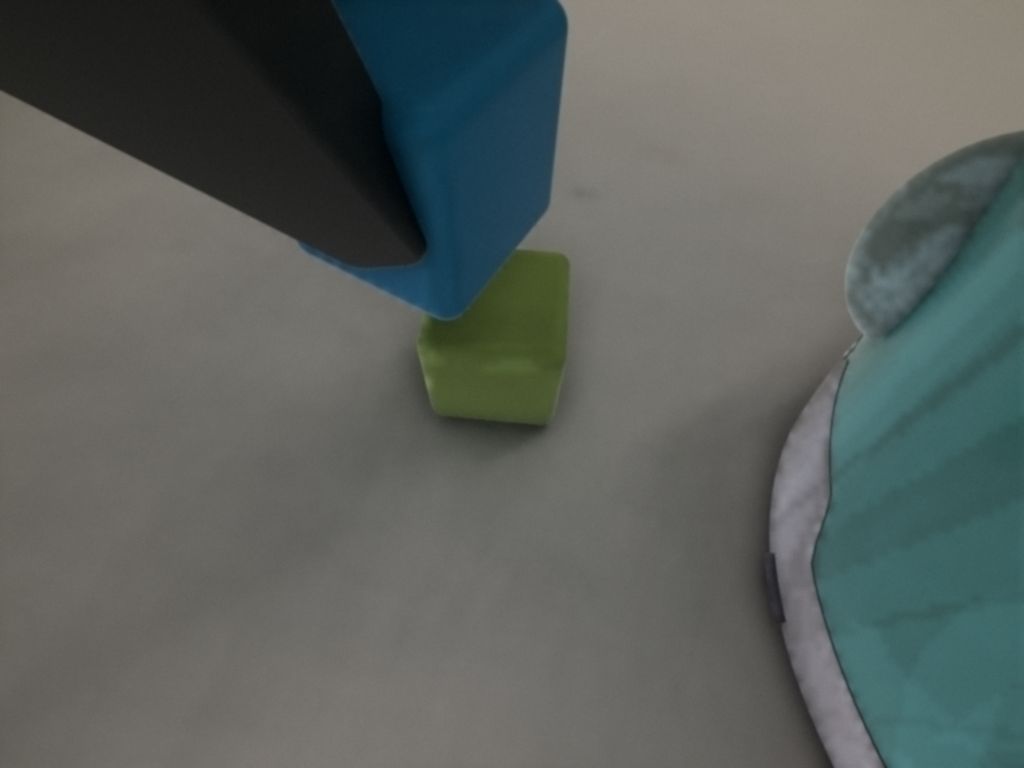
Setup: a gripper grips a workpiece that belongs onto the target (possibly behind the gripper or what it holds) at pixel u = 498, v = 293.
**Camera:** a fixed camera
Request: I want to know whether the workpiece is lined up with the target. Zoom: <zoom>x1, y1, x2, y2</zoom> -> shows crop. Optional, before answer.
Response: <zoom>200, 0, 770, 570</zoom>
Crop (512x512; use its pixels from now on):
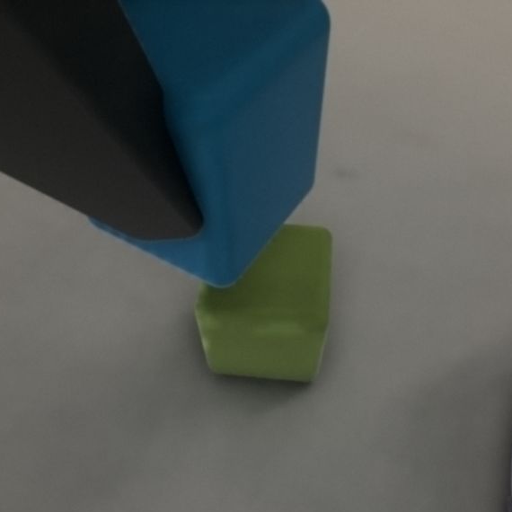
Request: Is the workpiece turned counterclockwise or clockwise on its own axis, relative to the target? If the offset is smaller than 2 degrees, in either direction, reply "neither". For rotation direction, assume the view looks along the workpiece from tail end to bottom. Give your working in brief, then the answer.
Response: Across its bottom, its midline runs from [144, 180] to [276, 240]
Matched to the target, that would run from [128, 202] to [287, 215]
So it's rolled about 25° clockwise
Answer: clockwise
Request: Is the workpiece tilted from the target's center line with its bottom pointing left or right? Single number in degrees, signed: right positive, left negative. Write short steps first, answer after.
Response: Bottom at [207, 209]
20 mm back along its center line: [184, 75]
If it were straight, that would be at [186, 74]
The difference has a component of 2.0 px left
At about 8.68 px/mm, that's 2.0 / 8.68 = 0.2 mm
Its tail end leans asin(0.2 / 20) = 1° that way, so its bottom points right
Answer: 1
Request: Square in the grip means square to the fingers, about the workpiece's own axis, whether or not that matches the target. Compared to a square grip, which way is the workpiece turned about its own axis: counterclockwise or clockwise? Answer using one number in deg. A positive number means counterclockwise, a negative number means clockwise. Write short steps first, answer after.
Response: Across its bottom, its midline runs from [144, 180] to [276, 240]
Square in the fingers, that would run from [135, 190] to [283, 228]
So it's rolled about 12° clockwise
Answer: -12
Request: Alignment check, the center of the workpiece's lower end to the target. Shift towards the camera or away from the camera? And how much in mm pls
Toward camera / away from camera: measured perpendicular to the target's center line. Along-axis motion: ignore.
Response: 4.2 mm away
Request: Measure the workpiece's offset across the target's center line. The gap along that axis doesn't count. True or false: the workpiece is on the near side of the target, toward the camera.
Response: True
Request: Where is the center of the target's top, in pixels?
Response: [268, 263]
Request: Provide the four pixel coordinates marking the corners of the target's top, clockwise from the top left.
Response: [216, 214], [331, 223], [327, 321], [194, 309]
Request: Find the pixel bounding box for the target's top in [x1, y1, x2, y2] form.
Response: [194, 214, 331, 321]
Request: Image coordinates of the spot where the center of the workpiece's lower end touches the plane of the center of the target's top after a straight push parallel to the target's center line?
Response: [218, 283]
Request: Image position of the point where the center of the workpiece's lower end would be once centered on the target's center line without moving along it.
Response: [268, 188]
